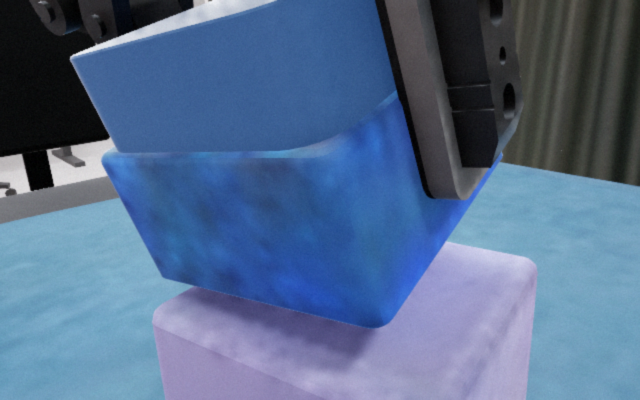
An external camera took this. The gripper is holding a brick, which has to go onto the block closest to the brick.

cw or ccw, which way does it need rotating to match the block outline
ccw
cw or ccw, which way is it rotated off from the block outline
cw
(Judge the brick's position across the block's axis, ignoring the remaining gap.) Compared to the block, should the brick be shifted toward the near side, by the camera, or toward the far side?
Toward the near side, 4.3 mm.
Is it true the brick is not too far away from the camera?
No
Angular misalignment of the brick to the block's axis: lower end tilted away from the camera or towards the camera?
away
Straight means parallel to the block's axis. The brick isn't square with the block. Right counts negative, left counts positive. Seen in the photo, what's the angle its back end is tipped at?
14.1°
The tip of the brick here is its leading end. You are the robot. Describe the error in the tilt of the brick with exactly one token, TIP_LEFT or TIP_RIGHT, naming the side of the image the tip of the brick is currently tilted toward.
TIP_RIGHT
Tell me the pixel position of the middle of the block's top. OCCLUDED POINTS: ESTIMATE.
(355, 279)
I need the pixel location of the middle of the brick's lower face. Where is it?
(333, 214)
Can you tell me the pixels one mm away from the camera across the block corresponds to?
1.9
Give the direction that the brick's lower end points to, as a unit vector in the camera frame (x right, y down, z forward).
[0.29, 0.85, 0.44]
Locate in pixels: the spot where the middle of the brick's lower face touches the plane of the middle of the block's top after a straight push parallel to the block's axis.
(335, 272)
